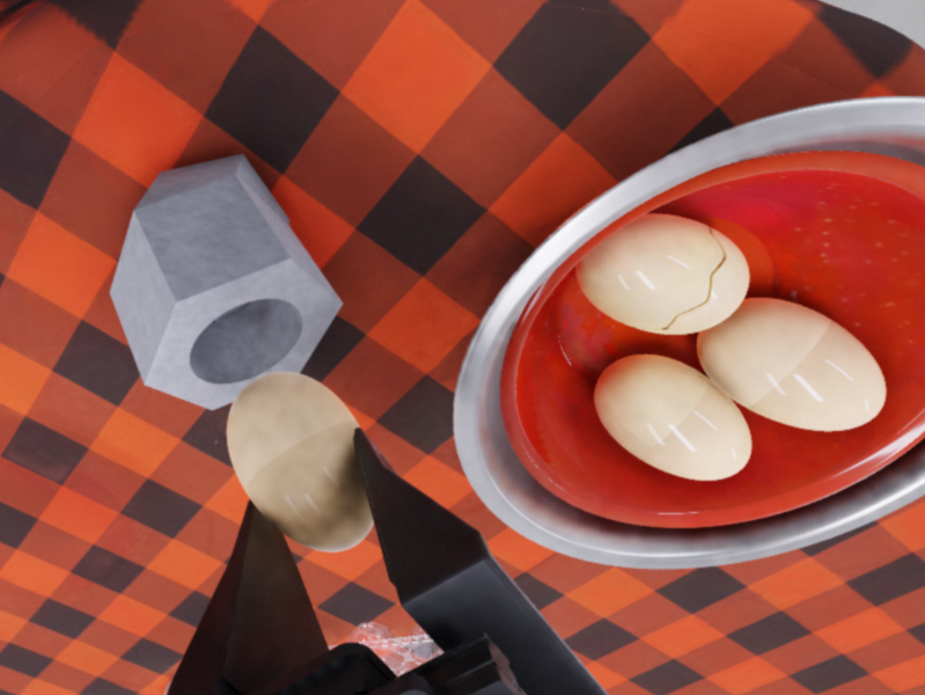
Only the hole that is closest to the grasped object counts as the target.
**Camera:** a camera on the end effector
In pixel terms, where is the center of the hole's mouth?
(247, 343)
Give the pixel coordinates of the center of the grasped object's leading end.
(255, 382)
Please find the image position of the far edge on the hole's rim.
(262, 372)
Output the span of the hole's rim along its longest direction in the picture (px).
123 px
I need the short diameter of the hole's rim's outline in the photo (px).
70 px
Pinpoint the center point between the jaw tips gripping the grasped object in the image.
(315, 474)
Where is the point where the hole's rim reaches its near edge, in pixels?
(230, 309)
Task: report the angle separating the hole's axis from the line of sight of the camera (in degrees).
55 degrees
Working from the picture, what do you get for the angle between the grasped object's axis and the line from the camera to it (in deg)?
72 degrees
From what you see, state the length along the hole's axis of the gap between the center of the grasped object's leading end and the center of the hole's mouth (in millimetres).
16.2 mm
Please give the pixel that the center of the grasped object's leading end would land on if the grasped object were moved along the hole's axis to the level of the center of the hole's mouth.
(238, 349)
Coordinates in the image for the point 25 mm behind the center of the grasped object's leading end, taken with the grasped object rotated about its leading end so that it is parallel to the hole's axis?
(284, 438)
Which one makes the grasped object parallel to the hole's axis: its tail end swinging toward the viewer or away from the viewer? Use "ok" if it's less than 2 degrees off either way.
toward
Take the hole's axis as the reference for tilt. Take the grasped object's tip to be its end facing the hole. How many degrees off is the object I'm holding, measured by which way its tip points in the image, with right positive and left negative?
-4°
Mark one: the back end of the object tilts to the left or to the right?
right
